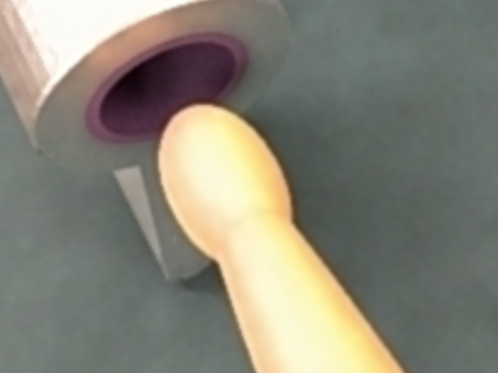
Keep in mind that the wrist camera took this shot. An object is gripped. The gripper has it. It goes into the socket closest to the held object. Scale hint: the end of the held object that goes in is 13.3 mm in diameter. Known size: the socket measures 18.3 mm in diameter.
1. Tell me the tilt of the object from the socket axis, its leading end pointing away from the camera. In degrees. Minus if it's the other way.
+9

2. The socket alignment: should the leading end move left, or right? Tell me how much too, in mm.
0 mm

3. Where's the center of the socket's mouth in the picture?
(169, 90)

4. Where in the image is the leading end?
(187, 116)

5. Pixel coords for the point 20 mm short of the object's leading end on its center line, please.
(255, 242)

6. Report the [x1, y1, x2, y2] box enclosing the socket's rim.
[99, 42, 236, 135]

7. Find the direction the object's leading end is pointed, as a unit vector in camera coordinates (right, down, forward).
[-0.47, -0.73, 0.50]

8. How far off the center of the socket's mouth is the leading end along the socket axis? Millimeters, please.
4 mm

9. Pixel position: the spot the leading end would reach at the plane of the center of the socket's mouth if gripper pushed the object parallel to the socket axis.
(172, 89)

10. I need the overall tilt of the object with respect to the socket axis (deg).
9
